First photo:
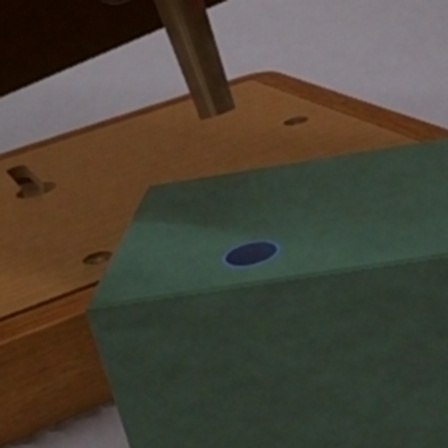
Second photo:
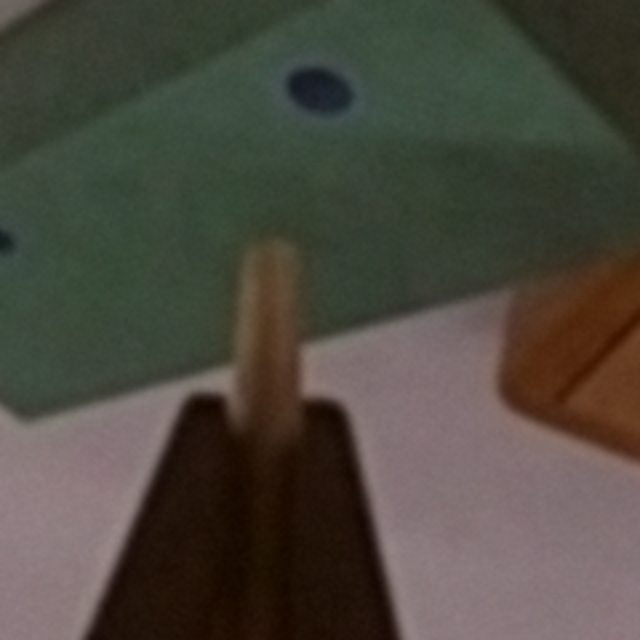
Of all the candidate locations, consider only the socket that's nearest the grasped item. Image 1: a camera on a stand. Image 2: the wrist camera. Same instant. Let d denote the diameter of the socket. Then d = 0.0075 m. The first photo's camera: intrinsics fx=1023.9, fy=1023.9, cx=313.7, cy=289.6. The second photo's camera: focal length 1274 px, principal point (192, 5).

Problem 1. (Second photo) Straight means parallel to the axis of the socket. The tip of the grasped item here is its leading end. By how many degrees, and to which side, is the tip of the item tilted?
13° to the left
